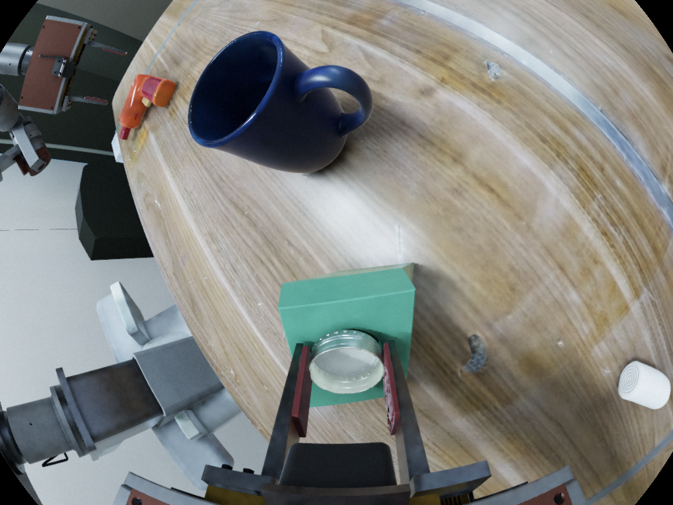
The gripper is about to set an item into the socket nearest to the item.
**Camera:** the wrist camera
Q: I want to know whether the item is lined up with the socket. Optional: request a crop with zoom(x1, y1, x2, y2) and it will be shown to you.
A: zoom(290, 270, 440, 420)
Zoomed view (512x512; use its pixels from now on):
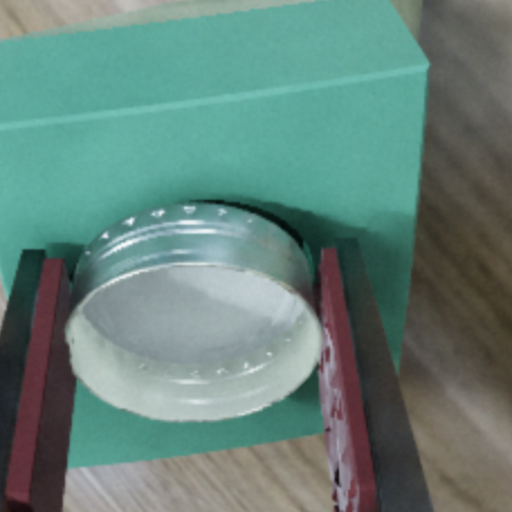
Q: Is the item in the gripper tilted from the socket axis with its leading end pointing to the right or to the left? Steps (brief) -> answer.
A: Leading end at [192, 286]
10 mm back along its center line: [192, 333]
If it were straight, that would be at [200, 332]
The difference has a component of 7.7 px to the left
At about 6.6 px/mm, that's 7.7 / 6.6 = 1.2 mm
Its back end leans asin(1.2 / 10) = 7° that way, so its leading end points to the right
Answer: Right
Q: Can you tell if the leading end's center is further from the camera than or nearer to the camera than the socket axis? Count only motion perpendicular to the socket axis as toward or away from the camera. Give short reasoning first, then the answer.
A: Leading end at [192, 286], socket at [192, 292]
Gap along the axis ≈ 2.4 mm
Pushed straight in, it lands at [190, 276]
Its miss has a component of 16.3 px nearer to the camera
Scale that way ≈ 4.11 px/mm
Offset = 16.3 / 4.11 = 4.0 mm
Answer: Nearer
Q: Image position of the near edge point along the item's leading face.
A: [177, 200]
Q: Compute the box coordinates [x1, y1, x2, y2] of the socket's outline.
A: [68, 200, 313, 368]
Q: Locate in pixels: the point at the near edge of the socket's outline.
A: [176, 202]
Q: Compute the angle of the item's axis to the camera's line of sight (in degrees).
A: 47 deg
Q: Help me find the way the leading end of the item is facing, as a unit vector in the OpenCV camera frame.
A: [0.02, -0.43, 0.90]
